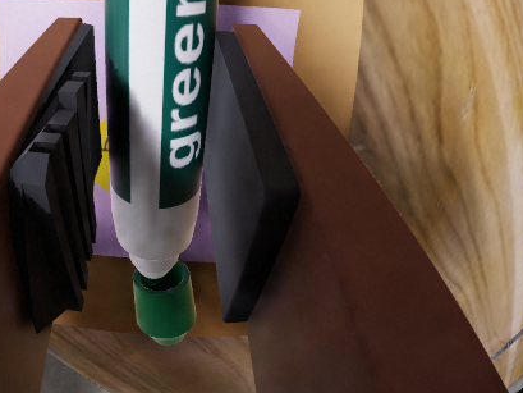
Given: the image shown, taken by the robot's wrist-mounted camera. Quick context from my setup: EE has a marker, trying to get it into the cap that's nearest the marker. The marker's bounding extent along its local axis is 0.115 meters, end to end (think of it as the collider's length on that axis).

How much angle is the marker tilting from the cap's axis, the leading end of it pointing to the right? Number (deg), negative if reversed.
-5
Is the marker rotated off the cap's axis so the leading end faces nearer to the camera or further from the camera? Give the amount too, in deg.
12° further
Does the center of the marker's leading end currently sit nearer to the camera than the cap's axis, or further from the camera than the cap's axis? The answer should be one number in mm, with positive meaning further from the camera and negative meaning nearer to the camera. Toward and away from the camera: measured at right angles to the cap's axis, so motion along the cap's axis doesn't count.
-6
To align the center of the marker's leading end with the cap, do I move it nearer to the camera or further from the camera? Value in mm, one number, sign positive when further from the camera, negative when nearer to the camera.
+6
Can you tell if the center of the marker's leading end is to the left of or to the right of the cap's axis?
Left
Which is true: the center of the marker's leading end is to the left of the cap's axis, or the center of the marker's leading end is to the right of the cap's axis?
Left
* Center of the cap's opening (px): (161, 274)
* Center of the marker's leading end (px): (153, 282)
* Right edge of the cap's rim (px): (183, 272)
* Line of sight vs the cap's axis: 46°
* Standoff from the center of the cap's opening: 3 mm
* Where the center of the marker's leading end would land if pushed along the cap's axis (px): (154, 290)
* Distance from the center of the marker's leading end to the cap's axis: 6 mm
